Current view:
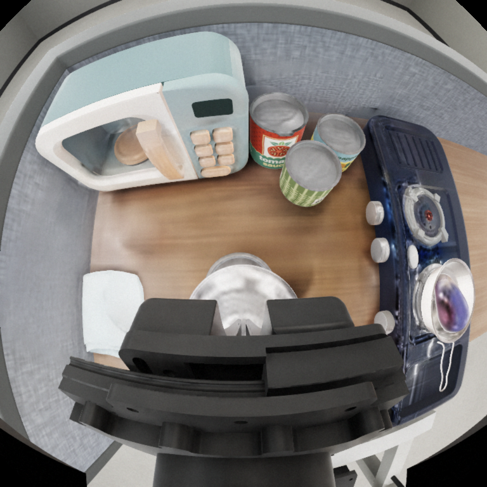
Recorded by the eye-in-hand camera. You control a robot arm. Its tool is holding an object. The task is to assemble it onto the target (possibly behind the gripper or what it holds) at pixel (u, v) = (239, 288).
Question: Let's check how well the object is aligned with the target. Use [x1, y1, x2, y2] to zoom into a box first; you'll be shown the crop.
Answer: [120, 230, 320, 430]
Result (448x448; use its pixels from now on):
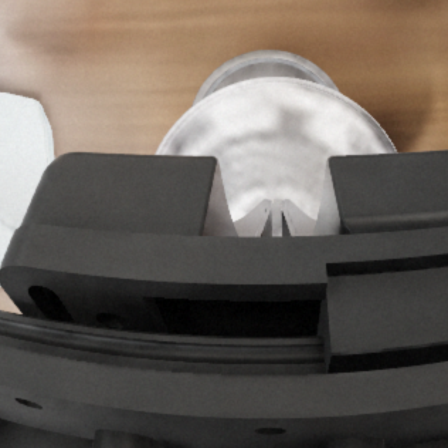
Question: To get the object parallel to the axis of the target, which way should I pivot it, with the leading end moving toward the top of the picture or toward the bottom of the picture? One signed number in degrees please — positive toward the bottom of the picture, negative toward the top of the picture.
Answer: +6
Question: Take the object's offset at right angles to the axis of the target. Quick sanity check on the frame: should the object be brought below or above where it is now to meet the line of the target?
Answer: Above
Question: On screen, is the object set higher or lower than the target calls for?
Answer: lower
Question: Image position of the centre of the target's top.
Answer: (268, 130)
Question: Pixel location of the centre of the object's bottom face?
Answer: (278, 210)
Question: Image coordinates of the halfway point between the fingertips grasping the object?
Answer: (275, 208)
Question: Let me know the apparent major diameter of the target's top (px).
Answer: 162 px
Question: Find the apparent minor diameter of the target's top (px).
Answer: 159 px
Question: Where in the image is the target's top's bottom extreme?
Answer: (268, 211)
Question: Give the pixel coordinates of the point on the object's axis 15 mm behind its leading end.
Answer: (278, 223)
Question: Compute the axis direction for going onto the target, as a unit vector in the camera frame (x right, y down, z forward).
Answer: [0.02, 0.17, 0.99]
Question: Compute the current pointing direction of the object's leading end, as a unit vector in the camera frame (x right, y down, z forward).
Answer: [-0.01, 0.07, 1.00]
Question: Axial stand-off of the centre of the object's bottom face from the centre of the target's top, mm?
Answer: Can't tell exactly from nearly end-on: probably 7 to 28 mm. A look from the side would help.
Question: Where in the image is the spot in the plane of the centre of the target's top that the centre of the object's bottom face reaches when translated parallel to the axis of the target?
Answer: (279, 200)
